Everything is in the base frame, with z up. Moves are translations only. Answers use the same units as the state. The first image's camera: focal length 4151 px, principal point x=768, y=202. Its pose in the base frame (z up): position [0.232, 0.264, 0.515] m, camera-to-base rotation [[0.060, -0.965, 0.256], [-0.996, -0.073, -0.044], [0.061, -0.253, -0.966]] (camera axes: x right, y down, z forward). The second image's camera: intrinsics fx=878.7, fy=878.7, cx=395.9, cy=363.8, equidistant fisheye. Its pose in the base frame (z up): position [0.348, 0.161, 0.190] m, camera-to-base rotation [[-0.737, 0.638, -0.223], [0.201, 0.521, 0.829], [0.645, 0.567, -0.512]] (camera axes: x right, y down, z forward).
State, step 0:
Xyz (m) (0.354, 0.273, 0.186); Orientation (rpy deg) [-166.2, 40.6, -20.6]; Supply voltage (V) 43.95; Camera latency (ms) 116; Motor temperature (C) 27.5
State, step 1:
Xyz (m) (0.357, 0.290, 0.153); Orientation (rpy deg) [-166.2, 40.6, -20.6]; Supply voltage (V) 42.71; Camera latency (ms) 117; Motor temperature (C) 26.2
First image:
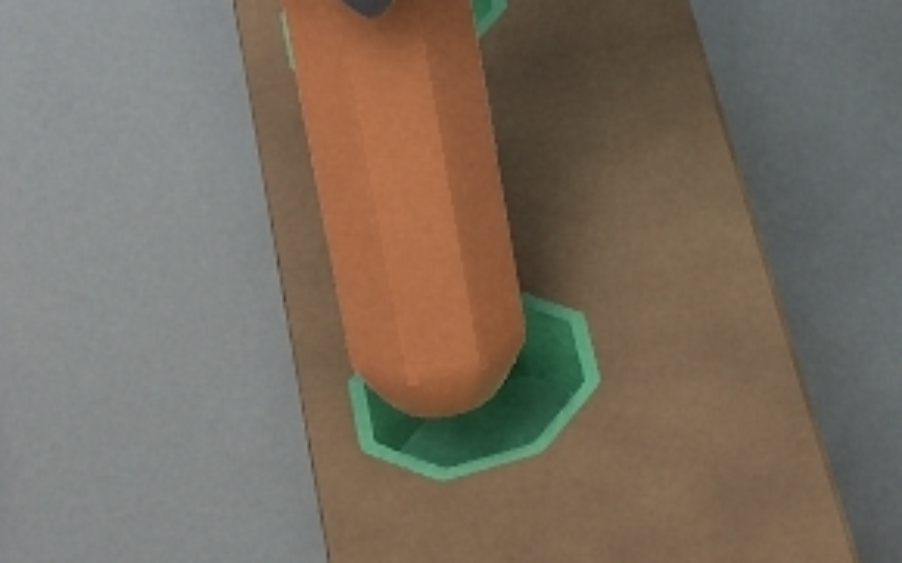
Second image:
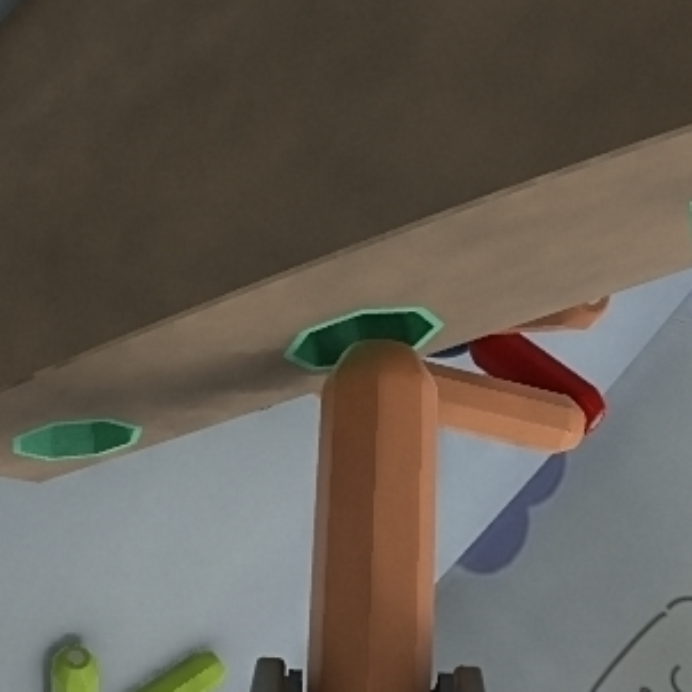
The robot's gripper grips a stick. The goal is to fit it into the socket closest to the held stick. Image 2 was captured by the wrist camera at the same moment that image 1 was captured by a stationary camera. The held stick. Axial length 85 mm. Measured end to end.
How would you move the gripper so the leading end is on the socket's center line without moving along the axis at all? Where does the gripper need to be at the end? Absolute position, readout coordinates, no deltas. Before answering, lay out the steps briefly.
Now at (0.357, 0.290, 0.153)
Move by (0.002, -0.002, -0.001)
x: 0.357 + 0.002 = 0.359
y: 0.290 - 0.002 = 0.288
z: 0.153 - 0.001 = 0.152
=> (0.359, 0.288, 0.152)

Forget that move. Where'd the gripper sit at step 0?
(0.354, 0.273, 0.186)
